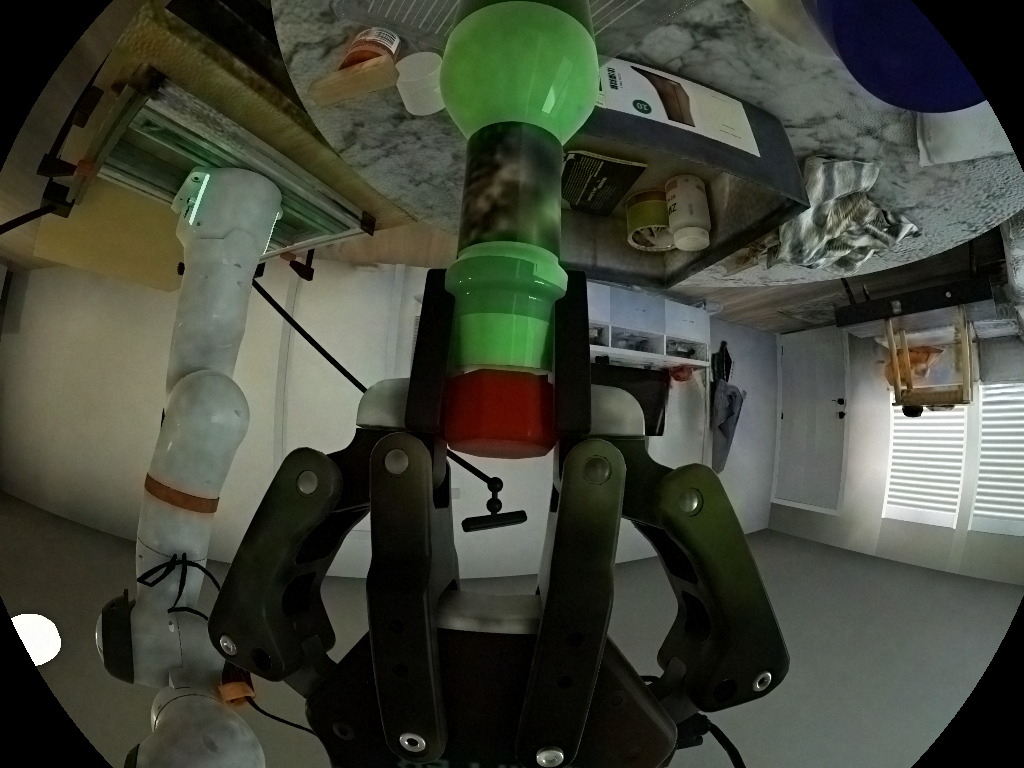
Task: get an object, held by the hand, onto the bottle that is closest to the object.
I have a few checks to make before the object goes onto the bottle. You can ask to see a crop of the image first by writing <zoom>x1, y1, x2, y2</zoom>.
<zoom>420, 310, 620, 510</zoom>
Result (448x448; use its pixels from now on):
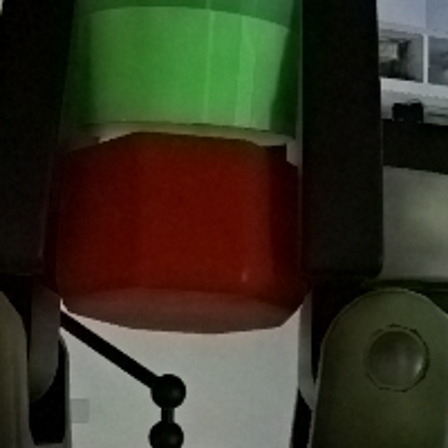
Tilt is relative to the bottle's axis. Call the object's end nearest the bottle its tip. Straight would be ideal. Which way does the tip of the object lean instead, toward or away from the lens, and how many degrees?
Away from the lens, 18°
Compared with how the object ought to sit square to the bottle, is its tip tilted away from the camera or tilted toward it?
Away from the camera
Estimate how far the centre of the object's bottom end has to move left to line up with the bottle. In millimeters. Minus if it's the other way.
0
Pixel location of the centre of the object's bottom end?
[184, 179]
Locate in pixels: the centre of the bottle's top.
[185, 136]
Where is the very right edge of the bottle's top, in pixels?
[295, 142]
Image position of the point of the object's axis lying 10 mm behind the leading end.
[179, 278]
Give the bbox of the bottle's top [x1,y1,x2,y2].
[74, 122, 296, 147]
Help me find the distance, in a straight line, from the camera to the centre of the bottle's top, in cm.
8.5 cm
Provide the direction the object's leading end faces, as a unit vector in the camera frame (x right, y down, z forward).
[0.04, -0.93, 0.37]
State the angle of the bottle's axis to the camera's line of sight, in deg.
84°
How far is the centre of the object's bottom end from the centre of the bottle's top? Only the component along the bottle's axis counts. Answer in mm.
4 mm
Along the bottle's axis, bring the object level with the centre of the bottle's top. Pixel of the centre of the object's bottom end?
[187, 136]
